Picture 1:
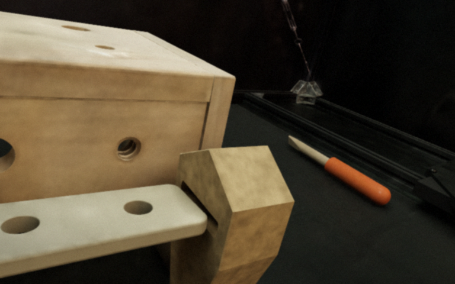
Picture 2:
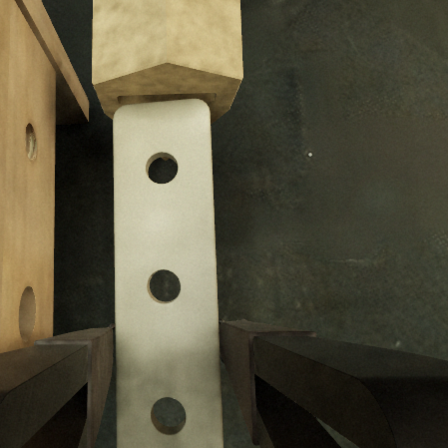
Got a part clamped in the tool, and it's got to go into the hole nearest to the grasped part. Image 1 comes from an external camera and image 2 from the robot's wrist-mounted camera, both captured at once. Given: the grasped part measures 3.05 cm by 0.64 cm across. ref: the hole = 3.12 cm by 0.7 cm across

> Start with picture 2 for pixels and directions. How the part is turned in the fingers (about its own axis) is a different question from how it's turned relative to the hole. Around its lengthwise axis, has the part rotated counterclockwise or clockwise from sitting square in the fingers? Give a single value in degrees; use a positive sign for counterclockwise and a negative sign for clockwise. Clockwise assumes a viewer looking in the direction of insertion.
5
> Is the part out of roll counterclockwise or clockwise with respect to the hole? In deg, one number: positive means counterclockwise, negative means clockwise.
5
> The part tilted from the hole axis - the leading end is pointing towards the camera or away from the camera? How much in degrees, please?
0°
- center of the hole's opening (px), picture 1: (197, 207)
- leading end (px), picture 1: (192, 206)
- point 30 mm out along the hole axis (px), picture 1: (119, 219)
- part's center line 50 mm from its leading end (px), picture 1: (48, 229)
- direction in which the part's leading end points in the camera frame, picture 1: [0.83, -0.04, 0.56]
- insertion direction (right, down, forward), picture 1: [0.84, -0.04, 0.54]
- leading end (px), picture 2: (161, 103)
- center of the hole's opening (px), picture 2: (166, 98)
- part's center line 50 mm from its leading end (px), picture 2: (165, 261)
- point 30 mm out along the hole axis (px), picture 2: (167, 191)
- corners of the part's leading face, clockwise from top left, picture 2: (117, 103), (204, 96), (204, 103), (121, 110)
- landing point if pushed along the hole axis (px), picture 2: (161, 99)
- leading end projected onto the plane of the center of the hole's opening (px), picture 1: (195, 205)
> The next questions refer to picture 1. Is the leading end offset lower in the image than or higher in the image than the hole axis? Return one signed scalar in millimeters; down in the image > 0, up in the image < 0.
-0.6
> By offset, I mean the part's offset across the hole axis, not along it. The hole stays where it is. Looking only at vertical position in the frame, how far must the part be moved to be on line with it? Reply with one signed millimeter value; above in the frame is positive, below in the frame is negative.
-0.6 mm
